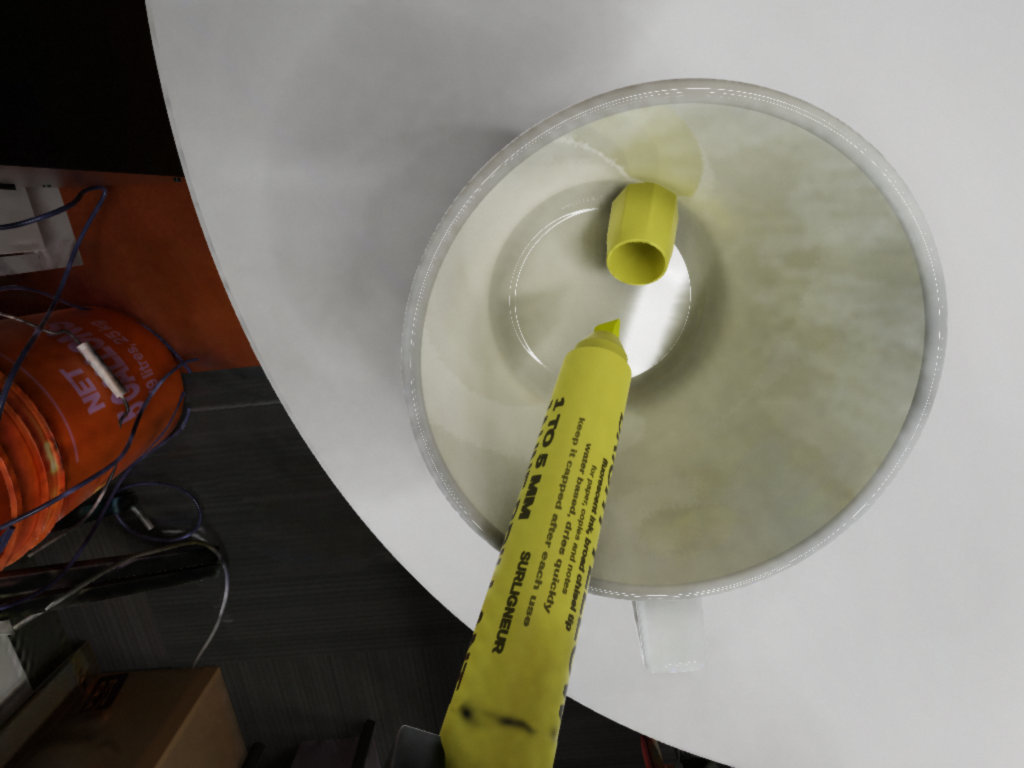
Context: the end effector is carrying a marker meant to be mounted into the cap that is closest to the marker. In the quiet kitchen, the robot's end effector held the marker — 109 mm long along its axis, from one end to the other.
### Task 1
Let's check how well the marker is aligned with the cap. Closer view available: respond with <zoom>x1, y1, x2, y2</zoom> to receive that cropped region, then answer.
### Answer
<zoom>450, 150, 740, 440</zoom>
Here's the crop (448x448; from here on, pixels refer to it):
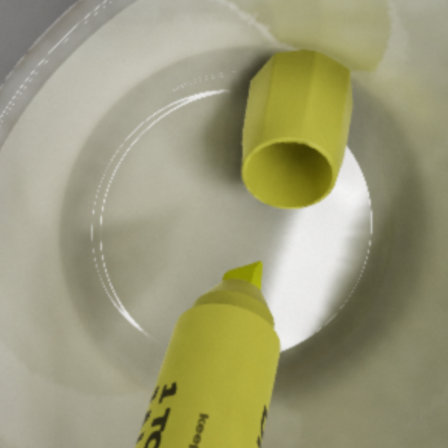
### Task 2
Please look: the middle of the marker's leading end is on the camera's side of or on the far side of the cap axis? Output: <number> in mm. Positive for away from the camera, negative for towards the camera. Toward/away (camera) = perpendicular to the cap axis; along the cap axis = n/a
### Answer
0.0
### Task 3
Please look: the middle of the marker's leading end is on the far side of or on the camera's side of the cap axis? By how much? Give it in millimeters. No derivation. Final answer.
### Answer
0.0 mm
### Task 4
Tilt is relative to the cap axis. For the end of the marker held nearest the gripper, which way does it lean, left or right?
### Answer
left
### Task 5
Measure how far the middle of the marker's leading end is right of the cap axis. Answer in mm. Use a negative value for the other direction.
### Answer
-3.7
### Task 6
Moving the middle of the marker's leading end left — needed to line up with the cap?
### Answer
no
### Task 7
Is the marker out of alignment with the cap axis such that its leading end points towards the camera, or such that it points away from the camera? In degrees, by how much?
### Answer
away, 1.0°
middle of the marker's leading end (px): [250, 263]
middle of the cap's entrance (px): [288, 175]
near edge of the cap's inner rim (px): [294, 141]
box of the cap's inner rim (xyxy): [245, 141, 332, 206]
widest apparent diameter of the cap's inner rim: 87 px
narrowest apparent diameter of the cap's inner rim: 65 px
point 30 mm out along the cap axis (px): [267, 309]
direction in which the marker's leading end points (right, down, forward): [0.29, -0.77, 0.56]
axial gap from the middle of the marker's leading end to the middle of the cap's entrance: 21.2 mm
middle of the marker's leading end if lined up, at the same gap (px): [274, 266]
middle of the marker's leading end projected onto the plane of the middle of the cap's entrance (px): [266, 172]
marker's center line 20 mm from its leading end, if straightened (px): [232, 363]
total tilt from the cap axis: 3.5°
